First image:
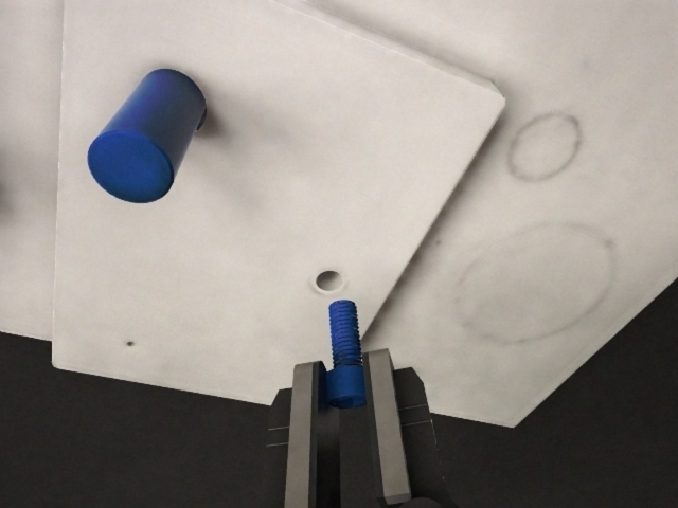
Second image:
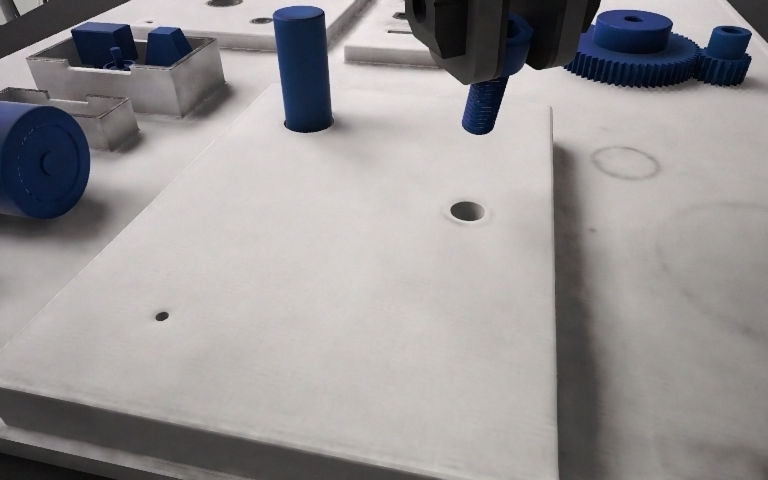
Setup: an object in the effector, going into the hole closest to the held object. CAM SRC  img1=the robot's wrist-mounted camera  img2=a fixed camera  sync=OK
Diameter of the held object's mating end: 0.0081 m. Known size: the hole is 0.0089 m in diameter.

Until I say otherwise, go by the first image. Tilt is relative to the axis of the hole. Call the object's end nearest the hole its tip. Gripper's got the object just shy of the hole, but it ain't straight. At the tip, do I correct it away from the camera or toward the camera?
Away
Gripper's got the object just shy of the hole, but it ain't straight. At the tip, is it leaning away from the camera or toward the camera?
Toward
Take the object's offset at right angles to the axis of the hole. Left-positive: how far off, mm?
-3.5 mm
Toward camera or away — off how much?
8.2 mm toward the camera.
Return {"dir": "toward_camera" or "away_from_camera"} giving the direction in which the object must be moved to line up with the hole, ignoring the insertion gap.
{"dir": "away_from_camera"}
